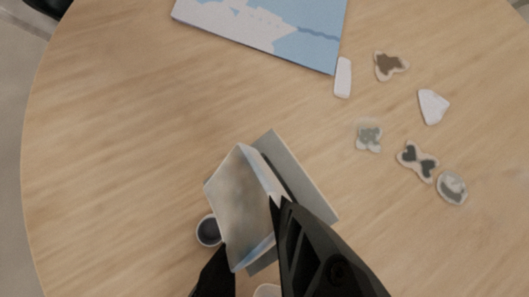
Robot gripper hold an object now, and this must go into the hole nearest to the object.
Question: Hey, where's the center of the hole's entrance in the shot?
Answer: (259, 199)

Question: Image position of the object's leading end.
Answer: (254, 201)

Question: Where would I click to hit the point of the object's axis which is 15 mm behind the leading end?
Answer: (240, 202)

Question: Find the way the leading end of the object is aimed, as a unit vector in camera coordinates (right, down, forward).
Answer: [0.57, 0.21, 0.80]

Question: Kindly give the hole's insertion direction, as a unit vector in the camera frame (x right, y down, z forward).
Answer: [0.32, 0.19, 0.93]

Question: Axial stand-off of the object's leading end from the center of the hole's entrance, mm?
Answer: 23.5 mm

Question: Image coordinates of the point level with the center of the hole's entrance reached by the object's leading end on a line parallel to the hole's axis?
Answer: (264, 199)

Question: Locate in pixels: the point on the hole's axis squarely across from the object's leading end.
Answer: (247, 201)

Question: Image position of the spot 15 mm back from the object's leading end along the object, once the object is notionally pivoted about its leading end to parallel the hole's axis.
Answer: (245, 203)

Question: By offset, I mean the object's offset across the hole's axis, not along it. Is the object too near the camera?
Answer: Yes

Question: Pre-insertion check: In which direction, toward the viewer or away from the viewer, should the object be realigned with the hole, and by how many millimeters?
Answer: Away from the viewer, 4.9 mm

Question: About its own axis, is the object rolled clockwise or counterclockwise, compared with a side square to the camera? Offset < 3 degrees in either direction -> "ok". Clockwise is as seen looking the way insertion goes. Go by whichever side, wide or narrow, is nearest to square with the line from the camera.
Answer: counterclockwise

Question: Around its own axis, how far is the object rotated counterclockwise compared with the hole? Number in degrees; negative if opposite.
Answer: 3

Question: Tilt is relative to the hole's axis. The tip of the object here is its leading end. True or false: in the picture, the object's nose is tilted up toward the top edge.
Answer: False

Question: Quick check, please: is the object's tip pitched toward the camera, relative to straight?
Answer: Yes

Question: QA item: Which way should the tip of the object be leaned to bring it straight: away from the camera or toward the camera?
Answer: The tip should be leaned 15° away from the camera.
